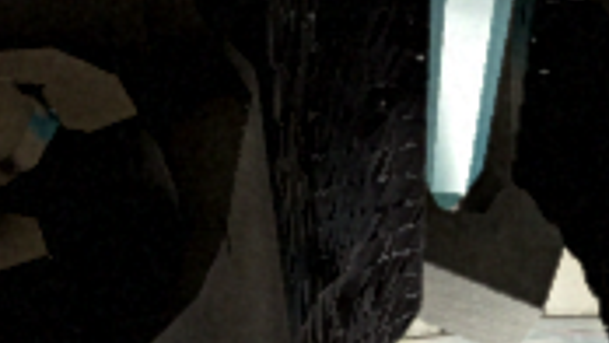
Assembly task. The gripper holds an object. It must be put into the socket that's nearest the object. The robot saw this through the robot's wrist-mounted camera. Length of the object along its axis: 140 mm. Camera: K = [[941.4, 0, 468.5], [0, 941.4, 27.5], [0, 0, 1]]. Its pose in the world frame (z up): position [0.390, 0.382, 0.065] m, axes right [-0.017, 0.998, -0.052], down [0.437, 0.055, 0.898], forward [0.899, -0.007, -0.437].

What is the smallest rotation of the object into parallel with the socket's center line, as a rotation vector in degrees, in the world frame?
[0, 6, 1]
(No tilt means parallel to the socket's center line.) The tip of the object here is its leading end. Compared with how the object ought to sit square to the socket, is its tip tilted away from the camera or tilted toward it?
Toward it
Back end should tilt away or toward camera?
toward
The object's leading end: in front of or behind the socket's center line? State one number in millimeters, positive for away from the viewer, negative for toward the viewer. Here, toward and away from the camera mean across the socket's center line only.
-4.5
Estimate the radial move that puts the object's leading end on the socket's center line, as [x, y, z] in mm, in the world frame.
[0.1, 3.3, -4.3]
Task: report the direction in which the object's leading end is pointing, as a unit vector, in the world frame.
[0.99, -0.04, 0.11]
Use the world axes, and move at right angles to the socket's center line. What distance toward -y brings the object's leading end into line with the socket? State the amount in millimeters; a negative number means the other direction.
-3.3
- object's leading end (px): (445, 207)
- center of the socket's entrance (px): (470, 184)
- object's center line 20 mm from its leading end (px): (452, 145)
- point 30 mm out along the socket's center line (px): (483, 107)
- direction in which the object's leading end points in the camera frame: [-0.06, 0.53, 0.84]
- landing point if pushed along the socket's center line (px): (444, 212)
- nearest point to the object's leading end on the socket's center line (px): (471, 179)
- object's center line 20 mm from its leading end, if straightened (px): (449, 162)
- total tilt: 6 degrees
